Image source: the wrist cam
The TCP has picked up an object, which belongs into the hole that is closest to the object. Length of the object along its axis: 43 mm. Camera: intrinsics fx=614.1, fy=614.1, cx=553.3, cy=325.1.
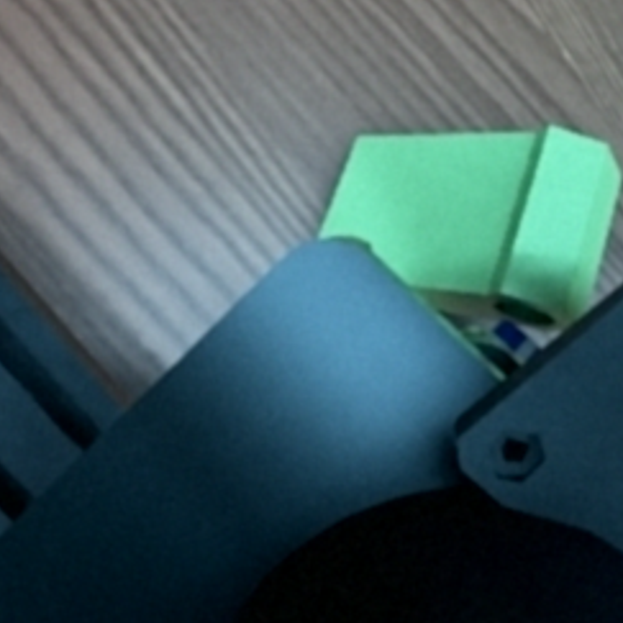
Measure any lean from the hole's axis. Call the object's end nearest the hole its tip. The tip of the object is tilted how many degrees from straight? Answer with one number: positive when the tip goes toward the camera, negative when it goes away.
+5°

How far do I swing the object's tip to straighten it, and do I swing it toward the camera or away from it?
5°, away from the camera

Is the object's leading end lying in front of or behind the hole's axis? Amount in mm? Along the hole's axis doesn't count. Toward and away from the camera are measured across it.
Can't tell exactly from this view: somewhere between 4.0 mm in front and 9.0 mm behind. I'd look again from closer, or from another side.

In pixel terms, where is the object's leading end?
(525, 338)

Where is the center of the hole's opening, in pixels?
(524, 314)

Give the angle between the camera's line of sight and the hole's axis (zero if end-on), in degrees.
76

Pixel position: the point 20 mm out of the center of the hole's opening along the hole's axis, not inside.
(505, 382)

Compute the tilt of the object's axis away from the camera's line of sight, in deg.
83

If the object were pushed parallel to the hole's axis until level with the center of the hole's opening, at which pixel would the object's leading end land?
(530, 321)

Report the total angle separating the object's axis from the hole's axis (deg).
26
